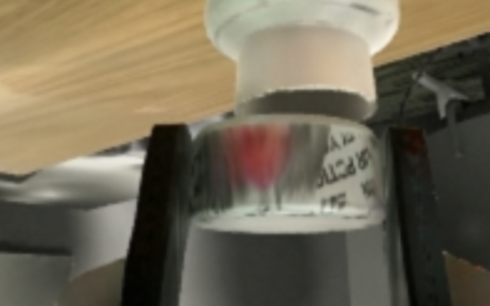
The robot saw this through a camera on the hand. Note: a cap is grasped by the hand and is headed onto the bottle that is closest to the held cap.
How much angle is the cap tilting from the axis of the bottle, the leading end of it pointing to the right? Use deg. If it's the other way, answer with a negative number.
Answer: 1

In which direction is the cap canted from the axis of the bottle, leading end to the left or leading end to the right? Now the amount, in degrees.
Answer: Right, 1°

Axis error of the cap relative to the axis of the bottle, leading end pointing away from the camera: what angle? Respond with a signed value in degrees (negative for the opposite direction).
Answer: -4

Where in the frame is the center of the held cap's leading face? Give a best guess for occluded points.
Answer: (285, 134)

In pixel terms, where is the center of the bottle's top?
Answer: (306, 112)

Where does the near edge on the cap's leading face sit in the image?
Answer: (282, 111)

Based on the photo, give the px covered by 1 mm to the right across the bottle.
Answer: 4.6

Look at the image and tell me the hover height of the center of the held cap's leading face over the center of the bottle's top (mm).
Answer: 4 mm

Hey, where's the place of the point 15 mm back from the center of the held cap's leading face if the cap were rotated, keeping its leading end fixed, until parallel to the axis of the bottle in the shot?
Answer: (286, 209)

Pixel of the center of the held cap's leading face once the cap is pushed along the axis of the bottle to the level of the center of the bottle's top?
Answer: (284, 115)

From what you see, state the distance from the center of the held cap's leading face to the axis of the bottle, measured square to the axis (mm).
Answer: 5 mm
